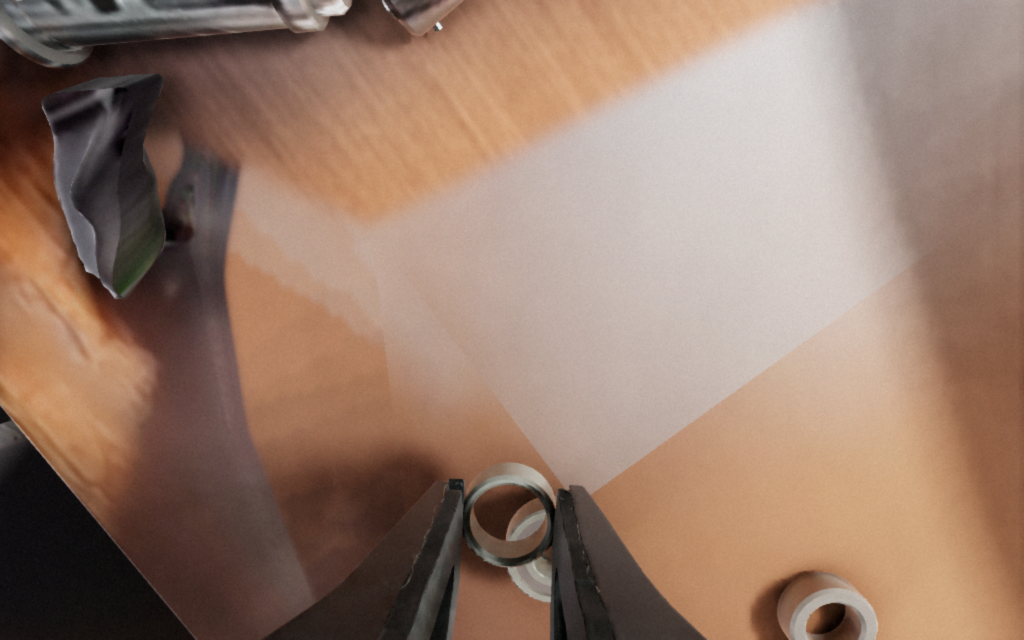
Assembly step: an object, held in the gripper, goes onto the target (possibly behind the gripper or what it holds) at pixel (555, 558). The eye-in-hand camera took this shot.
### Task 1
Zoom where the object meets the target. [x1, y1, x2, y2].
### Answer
[300, 250, 690, 640]
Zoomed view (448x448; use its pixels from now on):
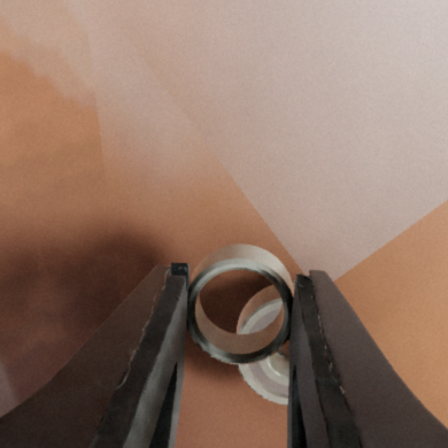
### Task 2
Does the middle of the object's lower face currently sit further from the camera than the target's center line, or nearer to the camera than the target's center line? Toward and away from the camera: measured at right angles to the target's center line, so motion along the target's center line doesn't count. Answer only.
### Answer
nearer
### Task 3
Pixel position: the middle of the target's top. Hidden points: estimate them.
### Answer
[293, 353]
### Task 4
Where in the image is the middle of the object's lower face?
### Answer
[241, 293]
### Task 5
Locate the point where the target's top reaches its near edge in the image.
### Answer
[291, 298]
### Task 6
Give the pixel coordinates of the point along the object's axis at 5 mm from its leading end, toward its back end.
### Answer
[239, 307]
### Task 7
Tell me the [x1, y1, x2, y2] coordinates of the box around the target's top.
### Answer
[234, 299, 350, 407]
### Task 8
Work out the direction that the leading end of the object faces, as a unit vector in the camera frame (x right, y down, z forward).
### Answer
[0.04, -0.12, 0.99]
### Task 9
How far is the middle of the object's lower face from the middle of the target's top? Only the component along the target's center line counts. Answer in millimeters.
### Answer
9 mm
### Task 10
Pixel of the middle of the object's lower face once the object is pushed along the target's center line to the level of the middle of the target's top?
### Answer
[242, 268]
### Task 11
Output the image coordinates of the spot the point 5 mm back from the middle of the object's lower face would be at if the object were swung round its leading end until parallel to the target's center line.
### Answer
[240, 307]
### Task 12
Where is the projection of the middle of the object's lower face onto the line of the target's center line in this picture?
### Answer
[296, 385]
